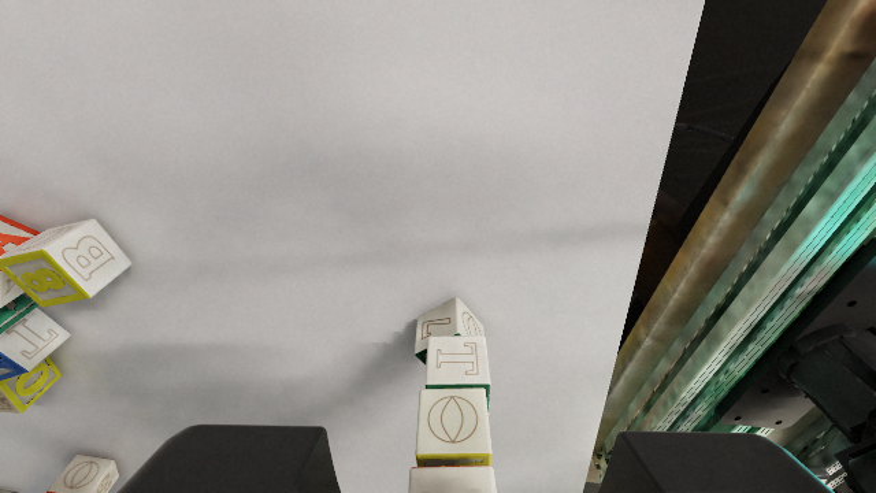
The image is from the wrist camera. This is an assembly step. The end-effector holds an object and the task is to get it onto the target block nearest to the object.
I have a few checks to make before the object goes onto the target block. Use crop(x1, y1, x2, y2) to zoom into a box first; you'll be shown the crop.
crop(380, 343, 530, 493)
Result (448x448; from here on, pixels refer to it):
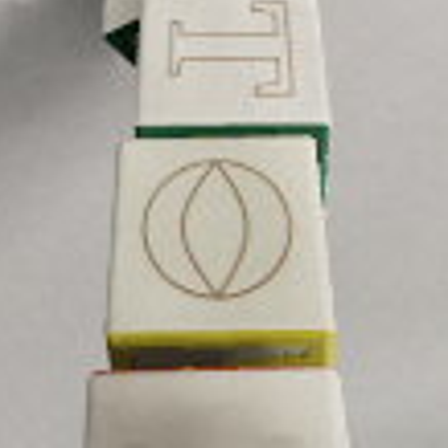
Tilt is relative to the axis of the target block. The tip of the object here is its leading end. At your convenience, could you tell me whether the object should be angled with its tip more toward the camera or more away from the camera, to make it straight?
Away
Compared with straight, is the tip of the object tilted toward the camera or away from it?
The tip is tilted 9° toward the camera.
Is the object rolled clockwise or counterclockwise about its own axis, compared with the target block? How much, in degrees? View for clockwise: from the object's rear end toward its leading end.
5° counterclockwise
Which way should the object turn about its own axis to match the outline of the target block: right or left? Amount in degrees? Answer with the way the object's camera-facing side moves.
5° right
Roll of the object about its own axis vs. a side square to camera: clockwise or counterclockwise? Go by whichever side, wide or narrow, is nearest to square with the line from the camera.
counterclockwise
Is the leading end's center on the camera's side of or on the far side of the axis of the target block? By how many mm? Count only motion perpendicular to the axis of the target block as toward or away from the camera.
7 mm to the camera's side
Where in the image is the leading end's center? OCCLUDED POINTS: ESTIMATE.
[224, 405]
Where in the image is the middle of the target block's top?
[222, 393]
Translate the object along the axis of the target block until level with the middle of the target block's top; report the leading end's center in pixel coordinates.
[223, 365]
